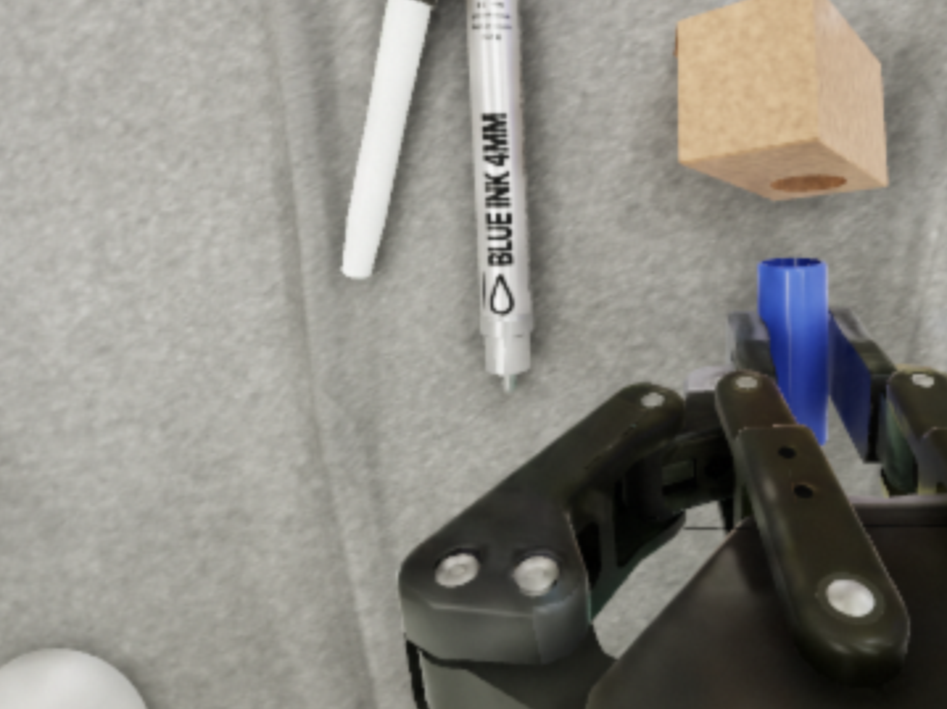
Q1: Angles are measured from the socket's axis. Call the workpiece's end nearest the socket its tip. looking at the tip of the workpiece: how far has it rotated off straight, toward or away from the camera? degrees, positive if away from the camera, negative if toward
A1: -14°

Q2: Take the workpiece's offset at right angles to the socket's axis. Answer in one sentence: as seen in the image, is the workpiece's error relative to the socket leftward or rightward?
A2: Its error is leftward.
